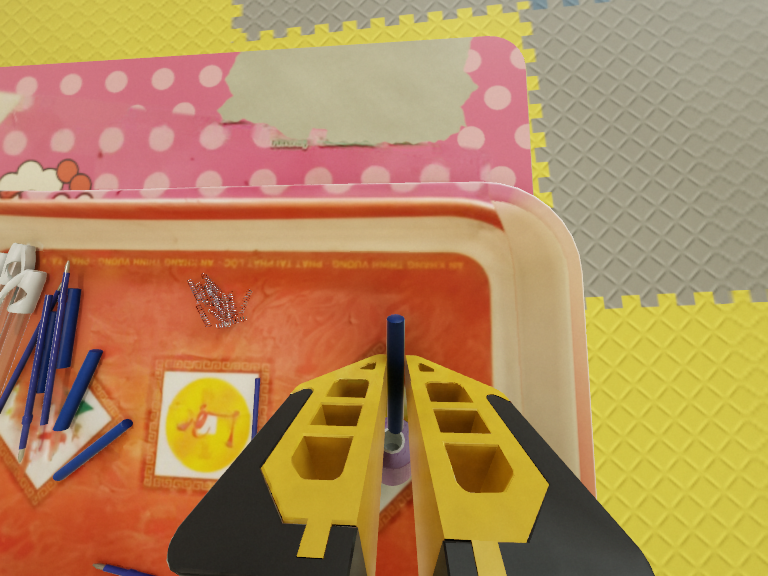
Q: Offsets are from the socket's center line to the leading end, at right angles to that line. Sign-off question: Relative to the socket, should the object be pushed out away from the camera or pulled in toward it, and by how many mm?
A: Out away from the camera, 2.5 mm

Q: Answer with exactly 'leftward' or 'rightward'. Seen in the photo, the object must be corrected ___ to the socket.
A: leftward

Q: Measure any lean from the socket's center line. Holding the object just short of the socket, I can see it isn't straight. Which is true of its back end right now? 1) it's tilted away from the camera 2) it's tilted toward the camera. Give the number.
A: 1
